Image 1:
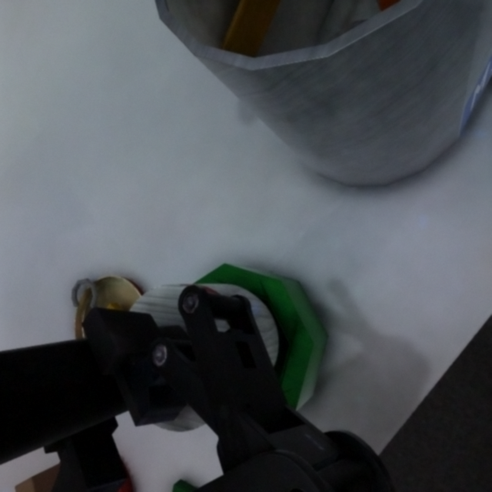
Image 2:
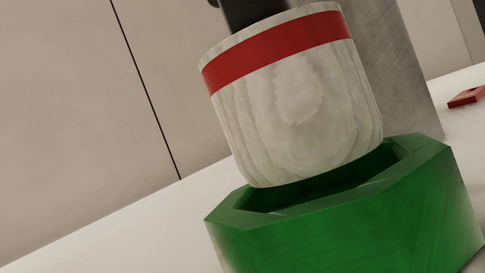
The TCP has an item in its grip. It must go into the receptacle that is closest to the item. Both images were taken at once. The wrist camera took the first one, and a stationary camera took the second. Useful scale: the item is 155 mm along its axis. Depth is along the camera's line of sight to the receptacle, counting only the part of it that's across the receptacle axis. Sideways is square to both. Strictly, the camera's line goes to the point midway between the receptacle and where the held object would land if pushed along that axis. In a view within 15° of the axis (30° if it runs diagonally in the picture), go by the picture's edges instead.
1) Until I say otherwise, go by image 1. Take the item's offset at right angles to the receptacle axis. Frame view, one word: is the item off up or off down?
up
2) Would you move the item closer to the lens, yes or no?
No
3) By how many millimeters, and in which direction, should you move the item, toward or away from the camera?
3.2 mm away from the camera
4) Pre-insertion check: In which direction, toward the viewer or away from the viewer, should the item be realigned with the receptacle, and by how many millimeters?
Away from the viewer, 3.2 mm
